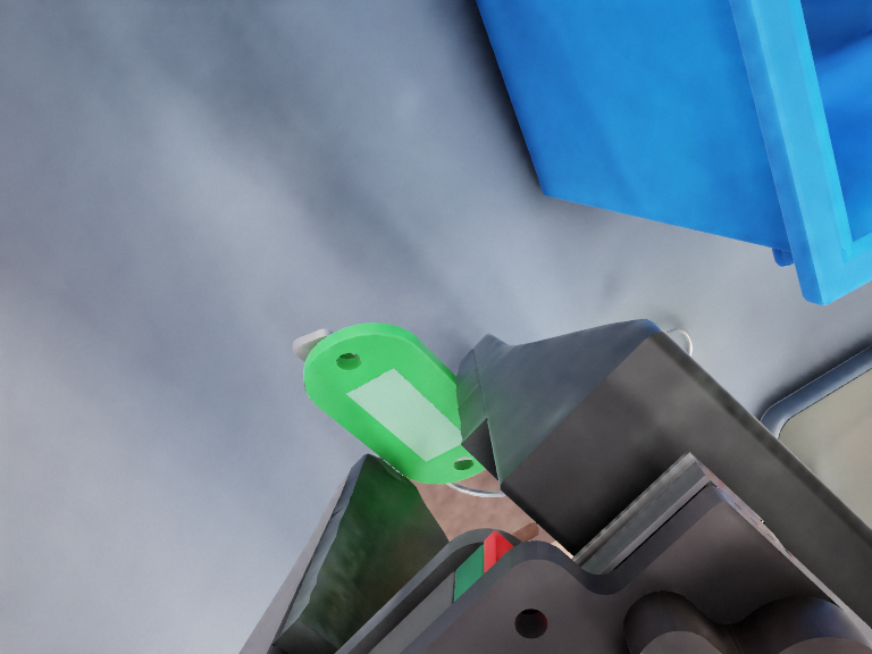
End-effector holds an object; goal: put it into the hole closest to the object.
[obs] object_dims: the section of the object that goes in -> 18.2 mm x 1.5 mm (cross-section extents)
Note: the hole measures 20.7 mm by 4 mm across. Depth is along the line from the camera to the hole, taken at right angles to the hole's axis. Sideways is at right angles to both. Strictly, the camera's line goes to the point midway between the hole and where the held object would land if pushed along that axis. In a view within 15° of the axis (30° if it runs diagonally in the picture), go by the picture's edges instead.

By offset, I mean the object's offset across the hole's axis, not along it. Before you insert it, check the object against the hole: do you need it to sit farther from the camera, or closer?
Farther
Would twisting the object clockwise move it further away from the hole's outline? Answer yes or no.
Yes
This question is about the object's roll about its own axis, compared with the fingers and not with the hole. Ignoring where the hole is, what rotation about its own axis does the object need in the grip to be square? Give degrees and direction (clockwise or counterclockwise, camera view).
35° counterclockwise
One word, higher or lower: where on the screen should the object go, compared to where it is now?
lower
